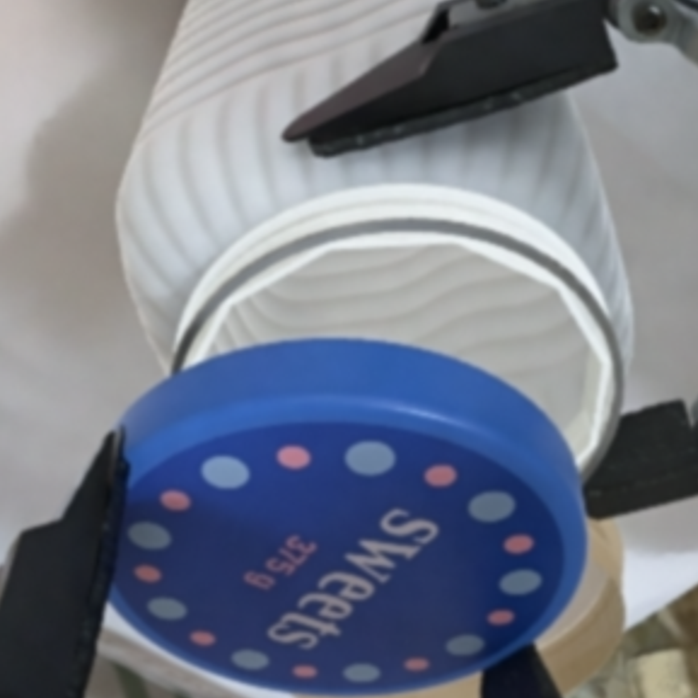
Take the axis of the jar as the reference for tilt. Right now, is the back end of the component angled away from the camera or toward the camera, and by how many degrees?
Away from the camera, 2 degrees
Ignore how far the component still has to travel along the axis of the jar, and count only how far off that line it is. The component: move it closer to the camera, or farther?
Closer
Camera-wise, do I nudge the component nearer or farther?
nearer
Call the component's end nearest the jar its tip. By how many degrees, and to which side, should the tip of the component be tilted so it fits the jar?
2° to the left
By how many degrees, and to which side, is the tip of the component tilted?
2° to the right
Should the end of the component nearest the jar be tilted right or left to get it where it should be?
left
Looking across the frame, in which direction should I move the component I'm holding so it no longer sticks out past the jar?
To the right.
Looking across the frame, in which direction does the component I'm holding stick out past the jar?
To the left.
